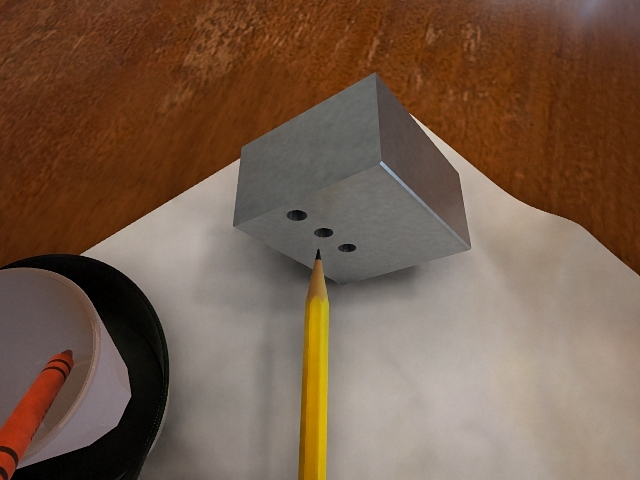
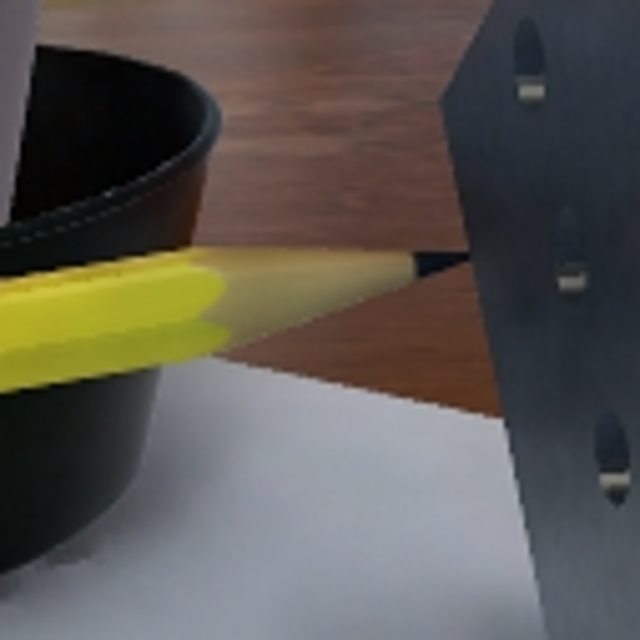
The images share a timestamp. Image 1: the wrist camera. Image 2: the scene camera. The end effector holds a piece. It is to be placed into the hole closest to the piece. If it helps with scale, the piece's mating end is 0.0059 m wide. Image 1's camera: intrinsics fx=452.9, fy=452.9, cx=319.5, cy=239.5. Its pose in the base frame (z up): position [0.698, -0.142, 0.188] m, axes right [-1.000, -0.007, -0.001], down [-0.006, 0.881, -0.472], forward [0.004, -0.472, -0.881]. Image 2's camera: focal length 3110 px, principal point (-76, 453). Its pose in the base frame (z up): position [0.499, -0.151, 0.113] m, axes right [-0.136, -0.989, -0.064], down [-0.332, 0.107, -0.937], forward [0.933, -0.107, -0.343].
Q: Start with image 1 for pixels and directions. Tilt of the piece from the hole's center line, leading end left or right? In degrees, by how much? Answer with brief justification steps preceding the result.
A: Leading end at (318, 248)
50 mm back along its center line: (313, 403)
If it were straight, that would be at (317, 401)
The difference has a component of 3.2 px left
At about 3.4 px/mm, that's 3.2 / 3.4 = 0.9 mm
Its back end leans asin(0.9 / 50) = 1° that way, so its leading end points right
So: 1° right

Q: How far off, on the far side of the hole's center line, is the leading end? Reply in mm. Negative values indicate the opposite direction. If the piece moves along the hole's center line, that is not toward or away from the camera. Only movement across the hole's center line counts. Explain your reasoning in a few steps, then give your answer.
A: Image 1: leading end at (318, 248), hole at (323, 232)
Image 2: leading end at (473, 255), hole at (570, 256)
Let g be the gap along the axis, d the offset away from image 1's camera, and s the offset to the right in image 1
s ≈ -1.8 mm
In image 1 it looks 5.4 mm out along the axis: 0.87 g + 0.49 d = 5.4
In image 2 it looks -0.7 mm across the axis (down is positive): 0.95 d + 0.31 s = -0.7
Solving: g = 6.3 mm, d = -0.1 mm
So: -0.1

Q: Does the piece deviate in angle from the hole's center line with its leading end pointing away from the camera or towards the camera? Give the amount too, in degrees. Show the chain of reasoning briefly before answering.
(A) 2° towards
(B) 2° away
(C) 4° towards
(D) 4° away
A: Leading end at (318, 248)
50 mm back along its center line: (313, 403)
If it were straight, that would be at (317, 401)
The difference has a component of 2.0 px away from the camera
At about 0.53 px/mm, that's 2.0 / 0.53 = 3.8 mm
Its back end leans asin(3.8 / 50) = 4° that way, so its leading end points towards the camera
So: C
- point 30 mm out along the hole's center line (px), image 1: (323, 315)
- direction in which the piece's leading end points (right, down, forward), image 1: [0.03, -0.91, 0.41]
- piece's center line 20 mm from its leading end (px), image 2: (189, 303)
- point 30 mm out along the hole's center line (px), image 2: (141, 300)
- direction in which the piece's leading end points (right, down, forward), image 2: [0.98, -0.17, 0.06]
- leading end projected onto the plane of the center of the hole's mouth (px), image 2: (561, 246)
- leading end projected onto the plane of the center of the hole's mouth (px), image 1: (318, 232)

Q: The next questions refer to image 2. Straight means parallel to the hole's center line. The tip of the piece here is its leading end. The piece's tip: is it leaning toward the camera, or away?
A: toward

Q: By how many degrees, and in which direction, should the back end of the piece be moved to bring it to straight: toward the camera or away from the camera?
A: 2°, toward the camera
